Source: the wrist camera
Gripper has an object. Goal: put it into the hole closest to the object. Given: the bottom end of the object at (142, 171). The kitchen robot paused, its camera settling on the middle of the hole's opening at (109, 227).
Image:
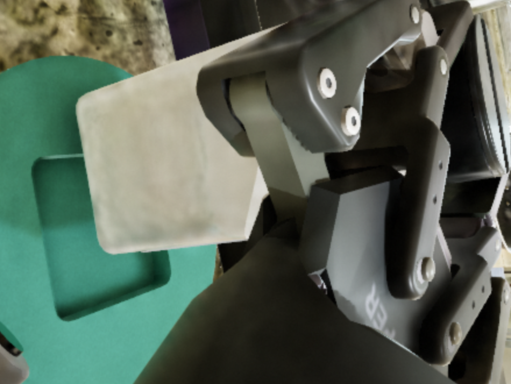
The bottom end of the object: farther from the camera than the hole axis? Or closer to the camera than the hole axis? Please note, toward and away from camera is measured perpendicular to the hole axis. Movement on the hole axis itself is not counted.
farther
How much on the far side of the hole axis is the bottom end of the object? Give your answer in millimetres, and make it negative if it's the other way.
15.3
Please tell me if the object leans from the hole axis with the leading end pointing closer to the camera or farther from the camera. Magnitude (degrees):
closer, 1 degree
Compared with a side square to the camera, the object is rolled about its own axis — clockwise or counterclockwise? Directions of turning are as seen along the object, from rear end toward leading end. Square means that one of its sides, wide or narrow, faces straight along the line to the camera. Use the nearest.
clockwise
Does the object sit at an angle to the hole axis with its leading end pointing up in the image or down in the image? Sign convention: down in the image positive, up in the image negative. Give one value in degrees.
1
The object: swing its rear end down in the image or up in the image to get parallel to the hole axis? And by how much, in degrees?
down, 1 degree
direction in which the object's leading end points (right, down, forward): [-0.84, 0.15, 0.52]
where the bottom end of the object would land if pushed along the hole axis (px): (124, 174)
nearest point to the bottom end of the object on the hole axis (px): (127, 225)
